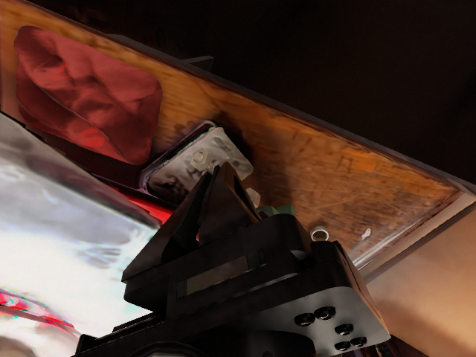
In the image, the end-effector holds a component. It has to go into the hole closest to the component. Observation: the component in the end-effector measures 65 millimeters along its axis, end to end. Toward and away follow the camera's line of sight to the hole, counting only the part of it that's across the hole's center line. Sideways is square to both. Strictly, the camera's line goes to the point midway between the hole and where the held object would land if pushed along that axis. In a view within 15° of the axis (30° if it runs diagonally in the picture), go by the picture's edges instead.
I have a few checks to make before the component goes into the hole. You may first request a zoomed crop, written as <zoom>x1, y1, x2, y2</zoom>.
<zoom>190, 140, 320, 270</zoom>
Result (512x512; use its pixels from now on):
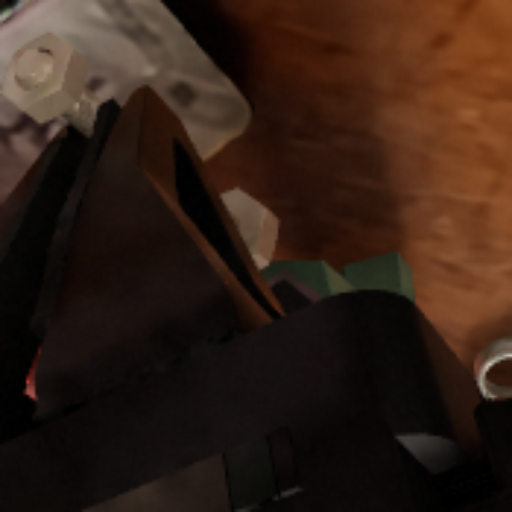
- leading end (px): (241,241)
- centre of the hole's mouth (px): (273,321)
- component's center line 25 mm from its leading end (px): (173,185)
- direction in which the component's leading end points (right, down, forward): [0.49, 0.44, 0.75]
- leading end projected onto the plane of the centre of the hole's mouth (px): (300,290)
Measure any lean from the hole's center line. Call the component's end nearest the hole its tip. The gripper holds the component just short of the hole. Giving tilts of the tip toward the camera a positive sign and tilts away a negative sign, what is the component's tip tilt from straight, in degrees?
-8°
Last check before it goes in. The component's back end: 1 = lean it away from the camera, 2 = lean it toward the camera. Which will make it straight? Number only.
1
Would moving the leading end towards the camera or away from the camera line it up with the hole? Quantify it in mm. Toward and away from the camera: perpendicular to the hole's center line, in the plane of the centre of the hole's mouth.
0.6 mm away
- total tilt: 8°
